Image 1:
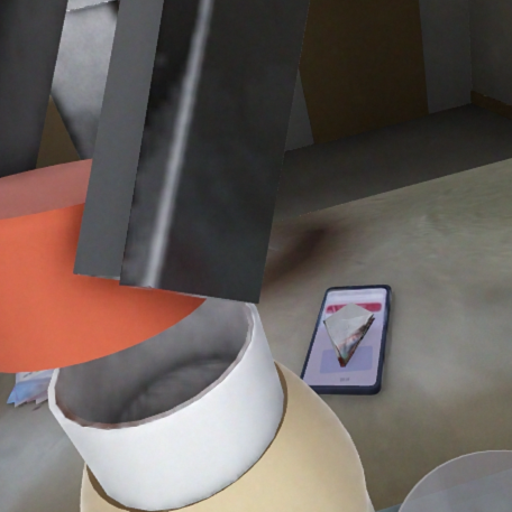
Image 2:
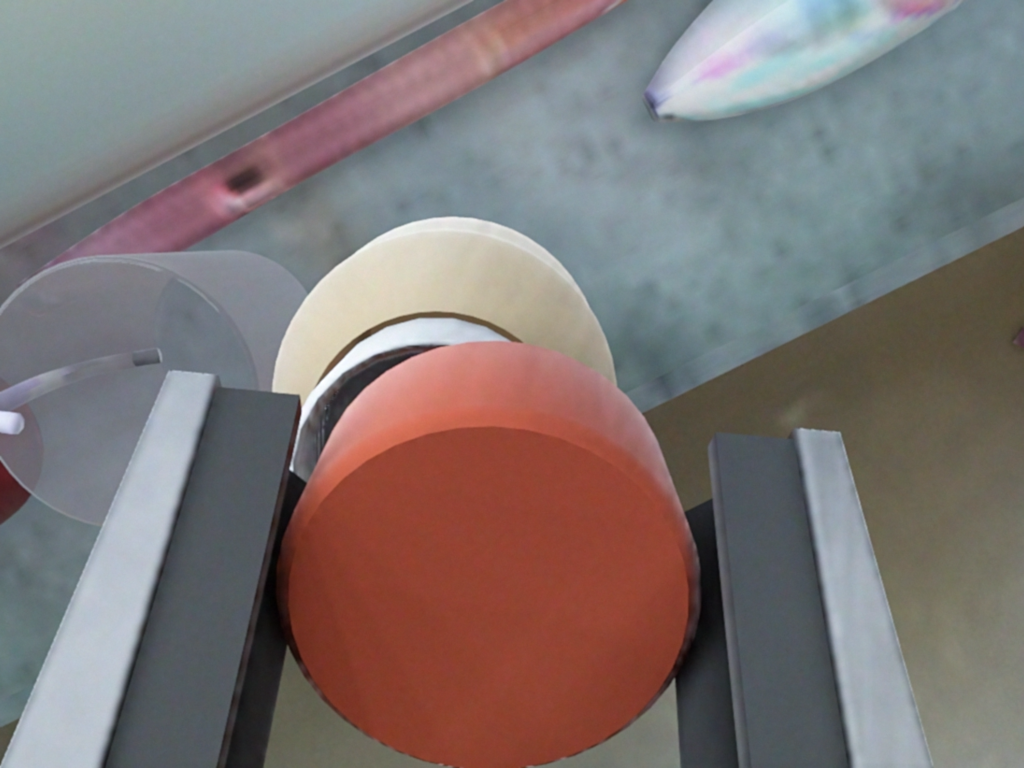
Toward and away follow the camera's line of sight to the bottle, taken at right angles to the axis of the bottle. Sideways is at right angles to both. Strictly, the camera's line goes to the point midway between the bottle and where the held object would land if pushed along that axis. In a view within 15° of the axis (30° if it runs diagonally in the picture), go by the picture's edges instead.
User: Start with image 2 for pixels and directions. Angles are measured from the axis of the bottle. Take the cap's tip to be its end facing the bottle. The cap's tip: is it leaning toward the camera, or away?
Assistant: toward
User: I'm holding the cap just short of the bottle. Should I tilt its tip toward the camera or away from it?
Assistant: Away from the camera.
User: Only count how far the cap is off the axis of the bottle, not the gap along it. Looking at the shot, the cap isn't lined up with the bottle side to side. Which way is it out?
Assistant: Right
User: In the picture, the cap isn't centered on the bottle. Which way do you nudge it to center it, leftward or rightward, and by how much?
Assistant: Leftward, 7.7 mm
